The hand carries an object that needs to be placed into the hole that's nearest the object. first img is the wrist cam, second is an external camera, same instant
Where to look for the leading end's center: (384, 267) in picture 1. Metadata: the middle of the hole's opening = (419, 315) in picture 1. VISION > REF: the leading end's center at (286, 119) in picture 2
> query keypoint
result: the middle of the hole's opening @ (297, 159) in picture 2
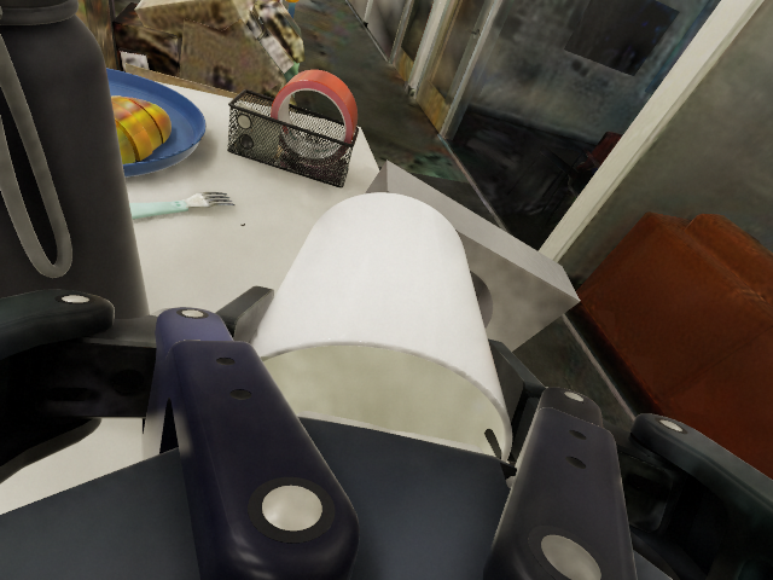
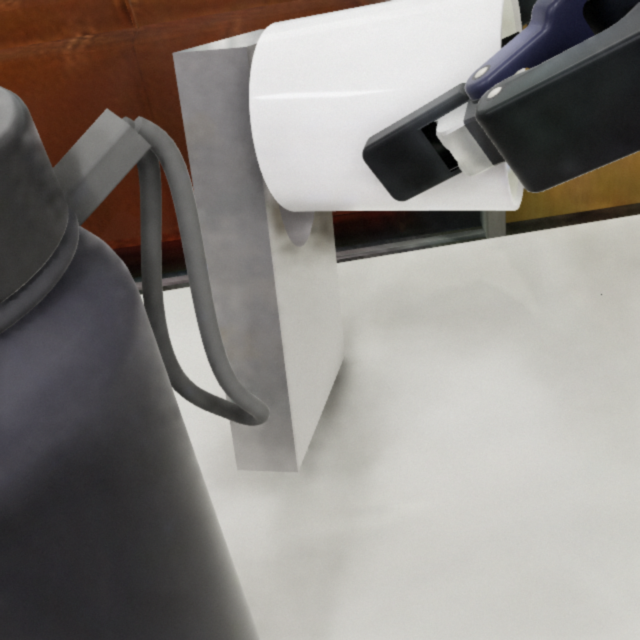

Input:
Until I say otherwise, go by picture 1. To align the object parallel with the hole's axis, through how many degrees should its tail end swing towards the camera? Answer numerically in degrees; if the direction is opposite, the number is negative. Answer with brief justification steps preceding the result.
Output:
If it were straight, the object would be seen about 40° from end-on
It's seen about 34° from end-on
Its tail end leans 40 - 34 = 6° towards the camera, so its leading end points away from the camera
=> -6
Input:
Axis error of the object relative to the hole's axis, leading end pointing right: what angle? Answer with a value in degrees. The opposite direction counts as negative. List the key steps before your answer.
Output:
Leading end at (384, 267)
50 mm back along its center line: (373, 357)
If it were straight, that would be at (384, 367)
The difference has a component of 10.4 px left
At about 3.19 px/mm, that's 10.4 / 3.19 = 3.3 mm
Its tail end leans asin(3.3 / 50) = 4° that way, so its leading end points right
=> +4
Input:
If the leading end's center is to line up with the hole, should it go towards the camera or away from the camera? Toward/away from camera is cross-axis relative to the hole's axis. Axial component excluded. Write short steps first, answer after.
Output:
Picture 1: leading end at (384, 267), hole at (419, 315)
Picture 2: leading end at (286, 119), hole at (297, 159)
Let g be the gap along the axis, d the offset away from picture 1's camera, and s the offset to the right in picture 1
s ≈ -14.2 mm
In picture 1 it looks -21.0 mm out along the axis: 0.73 g + 0.68 d + 0.03 s = -21.0
In picture 2 it looks -2.9 mm out along the axis: 0.97 g + 0.18 d + 0.16 s = -2.9
Solving: g = 6.2 mm, d = -36.9 mm
=> Away
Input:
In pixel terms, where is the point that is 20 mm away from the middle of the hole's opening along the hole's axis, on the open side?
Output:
(422, 348)
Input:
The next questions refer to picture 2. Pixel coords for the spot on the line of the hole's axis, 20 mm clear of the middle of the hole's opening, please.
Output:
(345, 157)
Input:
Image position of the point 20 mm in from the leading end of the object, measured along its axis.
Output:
(340, 114)
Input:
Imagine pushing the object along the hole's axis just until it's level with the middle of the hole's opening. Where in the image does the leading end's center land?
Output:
(269, 120)
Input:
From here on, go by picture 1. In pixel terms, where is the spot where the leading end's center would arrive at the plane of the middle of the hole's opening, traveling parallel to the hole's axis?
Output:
(384, 257)
